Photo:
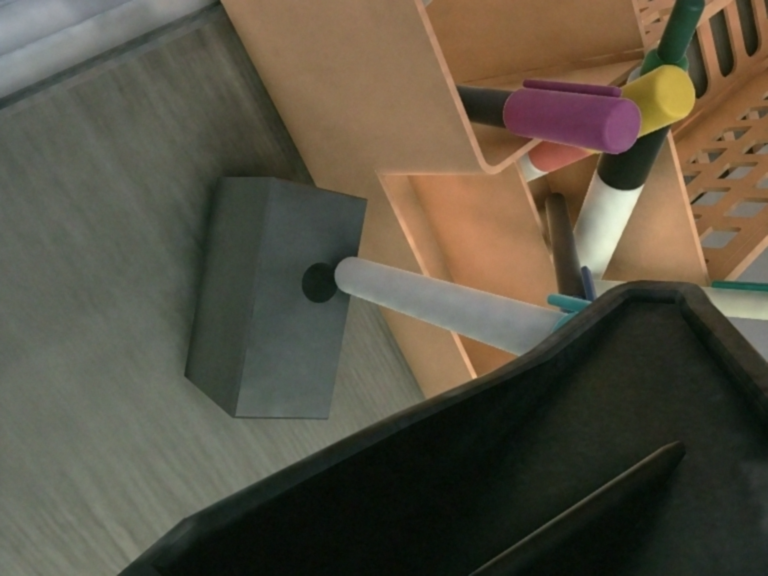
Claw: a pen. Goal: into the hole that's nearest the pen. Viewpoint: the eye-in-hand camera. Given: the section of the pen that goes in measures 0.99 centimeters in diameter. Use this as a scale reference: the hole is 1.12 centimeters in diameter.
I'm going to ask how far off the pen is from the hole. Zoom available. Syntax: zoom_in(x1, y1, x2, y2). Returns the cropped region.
zoom_in(250, 170, 420, 340)
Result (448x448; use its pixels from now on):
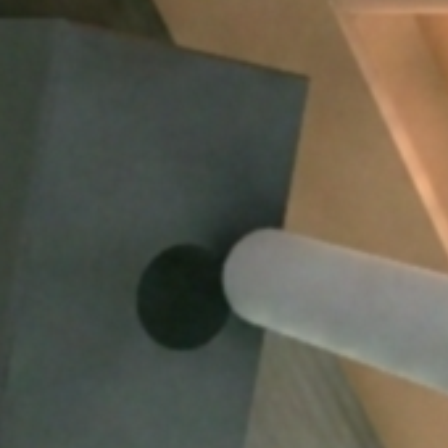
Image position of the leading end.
(260, 274)
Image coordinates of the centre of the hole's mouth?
(185, 297)
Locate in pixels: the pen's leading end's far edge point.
(299, 285)
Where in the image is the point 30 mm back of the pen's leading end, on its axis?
(419, 324)
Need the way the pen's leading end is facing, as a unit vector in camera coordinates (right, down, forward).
[-0.52, -0.17, 0.84]
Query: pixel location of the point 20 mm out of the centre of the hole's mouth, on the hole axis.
(282, 325)
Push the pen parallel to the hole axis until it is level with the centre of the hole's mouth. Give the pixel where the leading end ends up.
(249, 271)
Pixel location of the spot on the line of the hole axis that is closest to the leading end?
(195, 300)
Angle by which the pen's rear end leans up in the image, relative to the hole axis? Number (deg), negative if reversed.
-1.8
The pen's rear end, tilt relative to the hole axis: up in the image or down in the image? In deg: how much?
down, 1.8°
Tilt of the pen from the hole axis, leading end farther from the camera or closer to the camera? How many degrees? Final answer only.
farther, 0.4°
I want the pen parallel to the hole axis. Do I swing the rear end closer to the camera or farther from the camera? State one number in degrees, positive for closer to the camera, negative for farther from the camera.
-0.4
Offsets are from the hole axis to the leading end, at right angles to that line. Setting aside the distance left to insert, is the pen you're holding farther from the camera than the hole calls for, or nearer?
Farther
